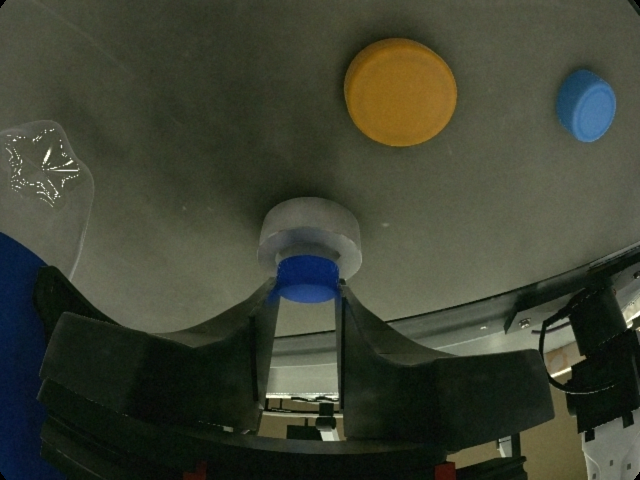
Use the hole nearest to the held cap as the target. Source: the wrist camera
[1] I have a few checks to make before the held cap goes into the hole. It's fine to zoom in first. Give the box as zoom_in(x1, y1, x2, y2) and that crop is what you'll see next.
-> zoom_in(220, 210, 360, 350)
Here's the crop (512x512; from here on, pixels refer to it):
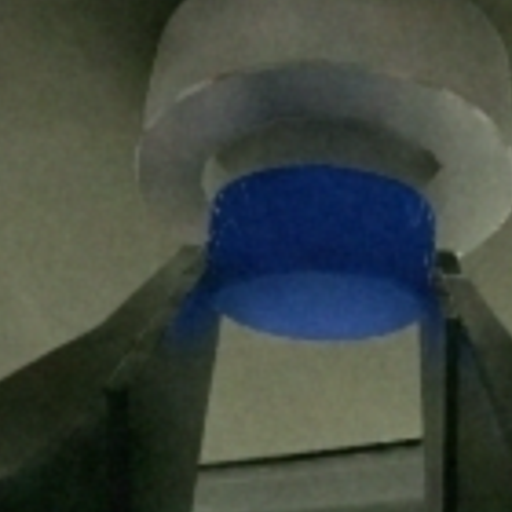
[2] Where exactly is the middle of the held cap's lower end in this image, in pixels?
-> (322,218)
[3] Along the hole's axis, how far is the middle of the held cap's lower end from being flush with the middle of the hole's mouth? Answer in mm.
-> 5 mm
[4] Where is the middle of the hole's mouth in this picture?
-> (325,192)
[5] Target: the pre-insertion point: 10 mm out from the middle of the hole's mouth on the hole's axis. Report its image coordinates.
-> (321,253)
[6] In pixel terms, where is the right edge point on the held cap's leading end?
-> (435,223)
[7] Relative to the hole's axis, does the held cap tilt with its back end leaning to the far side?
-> yes
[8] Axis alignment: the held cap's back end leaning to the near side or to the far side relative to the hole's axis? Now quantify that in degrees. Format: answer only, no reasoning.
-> far side, 8°
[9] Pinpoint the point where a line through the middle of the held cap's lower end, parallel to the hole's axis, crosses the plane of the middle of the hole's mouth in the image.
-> (324,190)
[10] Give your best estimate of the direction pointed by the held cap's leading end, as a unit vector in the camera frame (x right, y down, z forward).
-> [0.03, -0.86, 0.52]
